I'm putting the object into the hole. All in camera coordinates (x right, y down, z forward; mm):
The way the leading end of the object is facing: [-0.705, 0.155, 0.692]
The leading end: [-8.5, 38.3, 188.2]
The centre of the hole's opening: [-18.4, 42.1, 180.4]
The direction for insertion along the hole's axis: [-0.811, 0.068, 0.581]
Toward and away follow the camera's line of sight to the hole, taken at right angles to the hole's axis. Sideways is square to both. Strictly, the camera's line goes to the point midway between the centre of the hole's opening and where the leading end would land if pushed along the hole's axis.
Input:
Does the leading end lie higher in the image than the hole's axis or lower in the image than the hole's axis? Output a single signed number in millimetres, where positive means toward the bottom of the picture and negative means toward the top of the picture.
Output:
-6.1

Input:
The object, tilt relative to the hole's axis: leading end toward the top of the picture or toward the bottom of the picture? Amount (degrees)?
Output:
down, 3°

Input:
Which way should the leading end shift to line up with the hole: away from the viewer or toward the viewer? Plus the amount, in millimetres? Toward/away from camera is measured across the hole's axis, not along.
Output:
toward, 11.0 mm

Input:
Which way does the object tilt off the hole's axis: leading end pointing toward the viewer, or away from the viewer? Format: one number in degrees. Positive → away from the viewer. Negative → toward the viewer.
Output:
10
